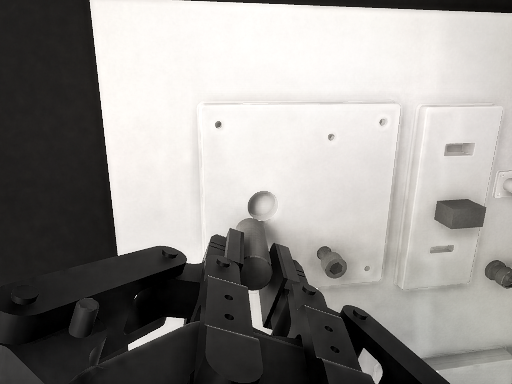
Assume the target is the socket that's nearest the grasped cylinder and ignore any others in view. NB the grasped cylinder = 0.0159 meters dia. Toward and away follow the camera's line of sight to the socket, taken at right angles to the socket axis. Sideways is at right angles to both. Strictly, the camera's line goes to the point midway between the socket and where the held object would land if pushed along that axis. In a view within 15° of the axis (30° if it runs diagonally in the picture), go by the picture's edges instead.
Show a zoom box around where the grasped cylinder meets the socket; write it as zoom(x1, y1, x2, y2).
zoom(170, 130, 310, 270)
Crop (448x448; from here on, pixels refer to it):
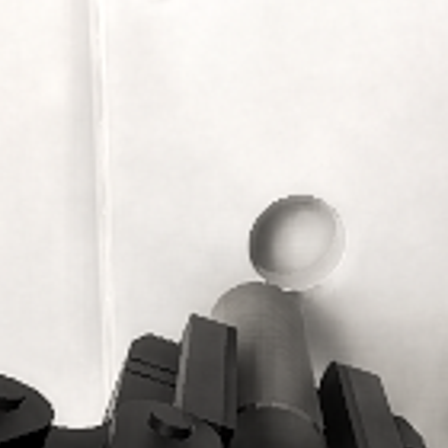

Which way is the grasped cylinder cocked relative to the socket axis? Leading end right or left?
right

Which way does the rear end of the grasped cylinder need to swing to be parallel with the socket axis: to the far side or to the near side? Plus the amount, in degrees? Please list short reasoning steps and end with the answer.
Leading end at (256, 325)
30 mm back along its center line: (261, 399)
If it were straight, that would be at (291, 407)
The difference has a component of 19.8 px to the near side
At about 6.13 px/mm, that's 19.8 / 6.13 = 3.2 mm
Its rear end leans asin(3.2 / 30) = 6° that way, so its leading end points to the far side
Answer: far side, 6 deg

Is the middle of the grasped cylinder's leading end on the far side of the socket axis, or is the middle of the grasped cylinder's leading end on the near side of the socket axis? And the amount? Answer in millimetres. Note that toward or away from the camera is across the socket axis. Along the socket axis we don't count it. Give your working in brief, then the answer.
Leading end at (256, 325), socket at (297, 243)
Gap along the axis ≈ 9.6 mm
Pushed straight in, it lands at (246, 304)
Its miss has a component of 30.5 px to the far side
Scale that way ≈ 5.28 px/mm
Offset = 30.5 / 5.28 = 5.8 mm
Answer: far side, 5.8 mm
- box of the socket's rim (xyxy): [248, 195, 345, 289]
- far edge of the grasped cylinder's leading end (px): (276, 365)
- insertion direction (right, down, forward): [-0.19, -0.30, 0.94]
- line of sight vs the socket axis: 23 deg
